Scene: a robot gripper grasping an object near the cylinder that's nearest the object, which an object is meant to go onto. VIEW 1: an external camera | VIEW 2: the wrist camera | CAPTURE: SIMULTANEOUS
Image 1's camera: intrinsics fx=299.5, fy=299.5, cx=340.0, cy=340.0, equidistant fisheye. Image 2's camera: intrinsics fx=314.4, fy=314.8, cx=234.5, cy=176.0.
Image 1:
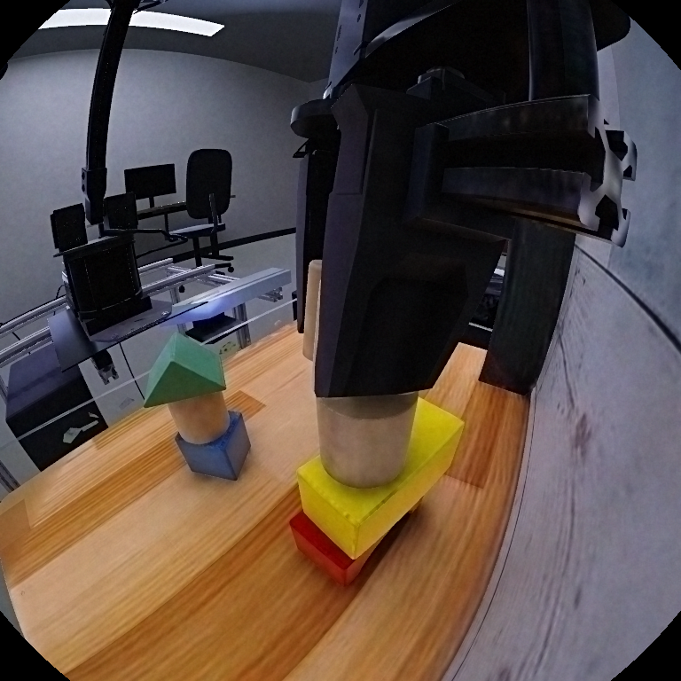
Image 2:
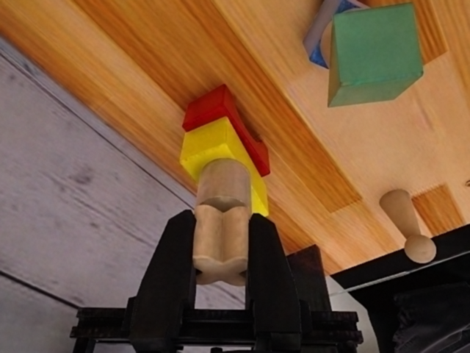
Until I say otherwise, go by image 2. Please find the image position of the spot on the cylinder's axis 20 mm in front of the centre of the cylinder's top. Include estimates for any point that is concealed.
[221, 251]
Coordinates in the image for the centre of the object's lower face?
[222, 222]
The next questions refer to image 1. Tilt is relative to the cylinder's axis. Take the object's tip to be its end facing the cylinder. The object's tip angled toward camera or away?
toward
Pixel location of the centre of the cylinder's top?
[367, 384]
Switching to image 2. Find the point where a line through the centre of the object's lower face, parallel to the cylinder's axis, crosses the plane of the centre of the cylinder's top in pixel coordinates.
[223, 212]
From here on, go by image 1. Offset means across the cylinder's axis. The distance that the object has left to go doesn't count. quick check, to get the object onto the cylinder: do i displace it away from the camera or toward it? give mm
away from the camera, 1.1 mm
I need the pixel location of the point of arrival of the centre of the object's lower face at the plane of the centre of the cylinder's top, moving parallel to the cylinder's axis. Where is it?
[356, 386]
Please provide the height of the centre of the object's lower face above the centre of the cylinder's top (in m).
0.0059 m
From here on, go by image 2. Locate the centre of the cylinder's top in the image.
[223, 217]
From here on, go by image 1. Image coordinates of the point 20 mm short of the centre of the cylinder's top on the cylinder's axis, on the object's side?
[370, 316]
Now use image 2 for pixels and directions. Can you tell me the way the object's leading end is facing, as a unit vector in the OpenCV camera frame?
[0.01, -0.74, 0.67]
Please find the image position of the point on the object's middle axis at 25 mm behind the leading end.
[220, 273]
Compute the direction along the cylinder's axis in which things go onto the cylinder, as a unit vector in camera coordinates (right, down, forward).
[0.01, -0.65, 0.76]
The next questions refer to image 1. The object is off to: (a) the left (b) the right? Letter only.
a
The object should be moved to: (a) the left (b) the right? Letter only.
b
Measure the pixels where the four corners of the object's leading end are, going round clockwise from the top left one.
[300, 345], [385, 344], [423, 393], [314, 401]
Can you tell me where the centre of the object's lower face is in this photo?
[357, 367]
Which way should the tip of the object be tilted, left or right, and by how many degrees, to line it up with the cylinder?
Right, 7 degrees
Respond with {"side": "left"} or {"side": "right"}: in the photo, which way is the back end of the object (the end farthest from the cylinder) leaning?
{"side": "right"}
